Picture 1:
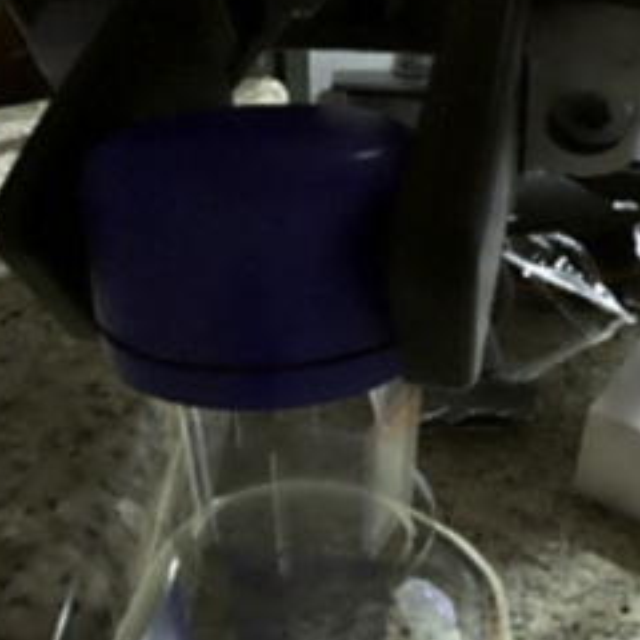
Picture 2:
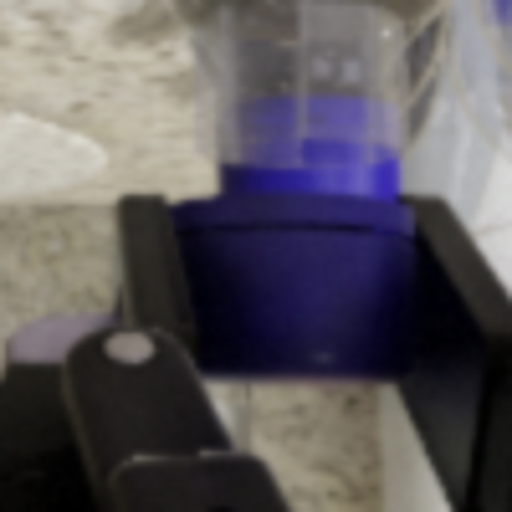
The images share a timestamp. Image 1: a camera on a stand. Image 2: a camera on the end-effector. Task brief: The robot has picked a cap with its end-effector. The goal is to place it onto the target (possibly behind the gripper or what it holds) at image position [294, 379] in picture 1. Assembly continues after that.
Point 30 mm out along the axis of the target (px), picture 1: (281, 88)
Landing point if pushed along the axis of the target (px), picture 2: (282, 156)
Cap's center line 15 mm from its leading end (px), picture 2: (287, 339)
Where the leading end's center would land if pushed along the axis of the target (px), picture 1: (269, 390)
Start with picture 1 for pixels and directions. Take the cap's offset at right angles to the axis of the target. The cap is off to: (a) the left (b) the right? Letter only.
a
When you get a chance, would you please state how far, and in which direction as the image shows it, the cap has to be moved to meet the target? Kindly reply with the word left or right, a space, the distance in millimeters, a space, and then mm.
right 2.6 mm
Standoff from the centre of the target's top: 7.1 mm
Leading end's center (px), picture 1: (265, 328)
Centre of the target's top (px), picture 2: (301, 153)
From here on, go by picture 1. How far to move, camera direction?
1.9 mm away from the camera.
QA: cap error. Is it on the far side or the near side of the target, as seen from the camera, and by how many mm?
Near side, 1.9 mm
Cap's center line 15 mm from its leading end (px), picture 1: (258, 177)
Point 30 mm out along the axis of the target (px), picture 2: (306, 408)
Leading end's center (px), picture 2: (284, 214)
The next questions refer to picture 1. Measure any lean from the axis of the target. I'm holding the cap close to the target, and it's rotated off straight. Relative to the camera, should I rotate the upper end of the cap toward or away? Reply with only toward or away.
toward
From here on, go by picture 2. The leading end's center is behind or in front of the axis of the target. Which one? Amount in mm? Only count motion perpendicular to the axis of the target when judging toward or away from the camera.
2.3 mm behind
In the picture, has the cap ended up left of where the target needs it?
Yes
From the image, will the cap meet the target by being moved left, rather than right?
No
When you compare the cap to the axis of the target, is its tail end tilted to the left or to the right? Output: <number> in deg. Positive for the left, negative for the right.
0
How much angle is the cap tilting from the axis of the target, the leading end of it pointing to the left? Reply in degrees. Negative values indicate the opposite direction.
0
